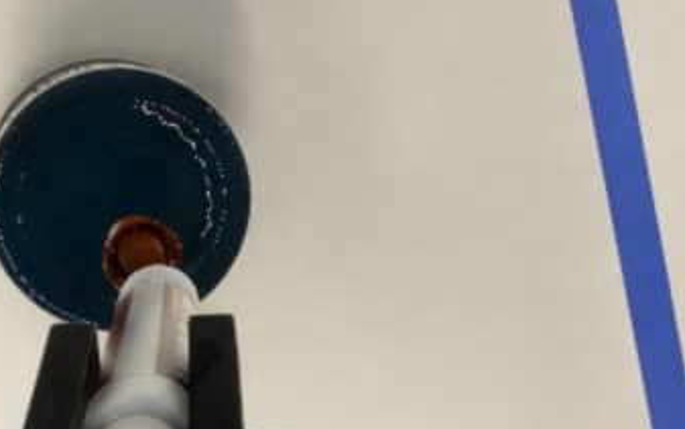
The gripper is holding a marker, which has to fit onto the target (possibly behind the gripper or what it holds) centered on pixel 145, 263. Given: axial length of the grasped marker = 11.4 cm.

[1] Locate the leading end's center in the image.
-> (158,304)

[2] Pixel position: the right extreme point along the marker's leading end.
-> (198,303)

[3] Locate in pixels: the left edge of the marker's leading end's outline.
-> (118,304)

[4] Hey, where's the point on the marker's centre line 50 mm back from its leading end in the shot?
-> (150,369)

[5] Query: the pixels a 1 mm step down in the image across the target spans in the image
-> 4.2

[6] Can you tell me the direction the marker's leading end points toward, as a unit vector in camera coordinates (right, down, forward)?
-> [-0.04, -0.08, 1.00]

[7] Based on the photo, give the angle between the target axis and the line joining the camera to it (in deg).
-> 12°

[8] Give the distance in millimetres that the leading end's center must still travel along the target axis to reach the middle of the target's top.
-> Unclear when looking along the axis: probably 2 to 27 mm. A side view would settle it.

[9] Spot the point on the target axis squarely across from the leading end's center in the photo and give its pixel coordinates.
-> (149,272)

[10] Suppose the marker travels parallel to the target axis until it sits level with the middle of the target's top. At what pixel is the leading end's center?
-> (153,294)

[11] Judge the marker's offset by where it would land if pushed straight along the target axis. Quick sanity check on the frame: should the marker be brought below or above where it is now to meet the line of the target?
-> Above

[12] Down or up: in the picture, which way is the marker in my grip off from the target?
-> down

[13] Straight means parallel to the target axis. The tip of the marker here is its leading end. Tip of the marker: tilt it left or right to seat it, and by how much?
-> Left by 8°

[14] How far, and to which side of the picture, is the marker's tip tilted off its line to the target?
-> 8° to the right
